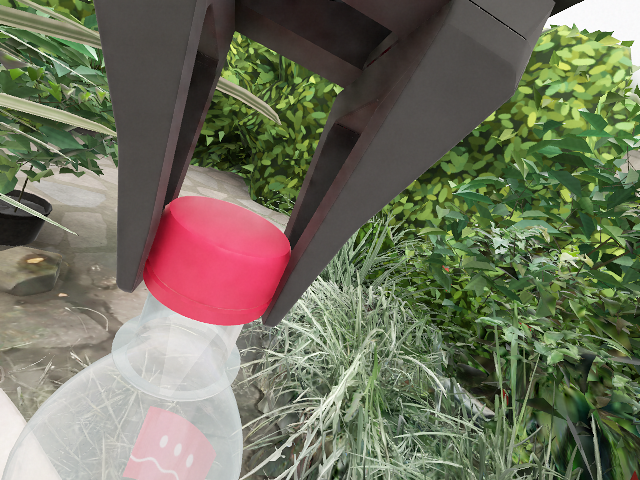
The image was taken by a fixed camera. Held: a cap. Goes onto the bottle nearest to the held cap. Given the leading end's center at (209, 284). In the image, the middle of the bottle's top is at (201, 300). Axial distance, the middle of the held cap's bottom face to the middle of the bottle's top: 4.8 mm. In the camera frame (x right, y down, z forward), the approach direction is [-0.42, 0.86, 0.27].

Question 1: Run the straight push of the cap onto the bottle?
Not yet. Tilt the cap's top 2° away from the camera, pivoting on its leading end. Then slide it straight on.
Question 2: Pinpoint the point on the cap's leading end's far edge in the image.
(220, 257)
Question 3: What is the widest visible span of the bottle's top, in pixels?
101 px
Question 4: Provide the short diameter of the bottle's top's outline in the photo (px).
54 px
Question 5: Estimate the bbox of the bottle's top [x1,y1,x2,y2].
[149, 273, 247, 332]
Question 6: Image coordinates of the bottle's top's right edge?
(247, 315)
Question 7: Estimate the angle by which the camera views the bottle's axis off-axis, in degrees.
58°
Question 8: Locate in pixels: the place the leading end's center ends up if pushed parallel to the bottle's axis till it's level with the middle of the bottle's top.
(203, 299)
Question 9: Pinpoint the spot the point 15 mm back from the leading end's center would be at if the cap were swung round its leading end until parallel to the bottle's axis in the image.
(230, 233)
